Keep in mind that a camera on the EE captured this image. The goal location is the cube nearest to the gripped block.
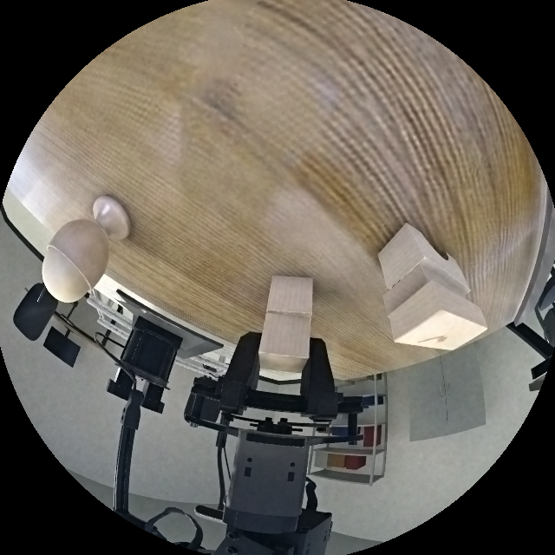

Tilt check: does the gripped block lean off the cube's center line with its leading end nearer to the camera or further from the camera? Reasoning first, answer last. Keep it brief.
If it were straight, the gripped block would be seen about 64° from end-on
It's seen about 59° from end-on
Its tail end leans 64 - 59 = 5° nearer to the camera, so its leading end points further from the camera
Answer: further

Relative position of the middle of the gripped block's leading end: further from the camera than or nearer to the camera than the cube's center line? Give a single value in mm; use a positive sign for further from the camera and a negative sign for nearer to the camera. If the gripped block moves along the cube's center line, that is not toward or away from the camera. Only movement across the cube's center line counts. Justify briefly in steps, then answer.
Leading end at [286, 325], cube at [289, 322]
Gap along the axis ≈ 1.8 mm
Pushed straight on, it lands at [286, 323]
Its miss has a component of 1.4 px further from the camera
Scale that way ≈ 0.63 px/mm
Offset = 1.4 / 0.63 = 2.2 mm
Answer: +2.2

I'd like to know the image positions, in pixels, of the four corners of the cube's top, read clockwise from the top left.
[266, 309], [312, 313], [308, 332], [270, 329]

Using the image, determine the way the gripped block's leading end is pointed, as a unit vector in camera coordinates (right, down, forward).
[0.12, -0.70, 0.71]

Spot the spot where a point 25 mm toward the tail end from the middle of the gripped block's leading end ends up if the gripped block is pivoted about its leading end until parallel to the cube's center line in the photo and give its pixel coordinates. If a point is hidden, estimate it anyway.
[282, 359]

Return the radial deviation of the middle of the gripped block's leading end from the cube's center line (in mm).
2.7 mm
